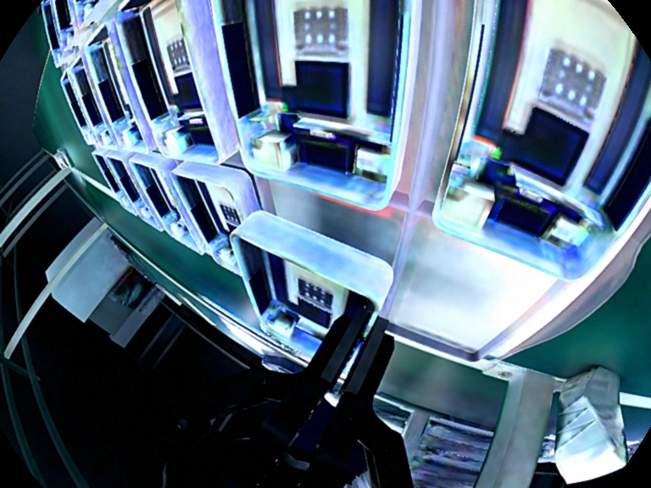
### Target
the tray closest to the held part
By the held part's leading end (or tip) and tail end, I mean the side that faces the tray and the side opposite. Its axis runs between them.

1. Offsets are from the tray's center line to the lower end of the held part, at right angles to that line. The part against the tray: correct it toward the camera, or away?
away
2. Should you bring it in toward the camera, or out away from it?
Out away from it
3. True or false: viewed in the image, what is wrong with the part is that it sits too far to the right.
True
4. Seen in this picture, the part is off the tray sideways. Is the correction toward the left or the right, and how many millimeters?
Toward the left, 5.0 mm
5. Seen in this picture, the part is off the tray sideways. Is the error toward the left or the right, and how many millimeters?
Toward the right, 5.0 mm
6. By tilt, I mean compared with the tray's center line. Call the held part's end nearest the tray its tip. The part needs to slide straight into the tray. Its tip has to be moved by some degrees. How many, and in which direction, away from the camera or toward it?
4 degrees, toward the camera.
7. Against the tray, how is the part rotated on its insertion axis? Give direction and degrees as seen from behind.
Clockwise 5°
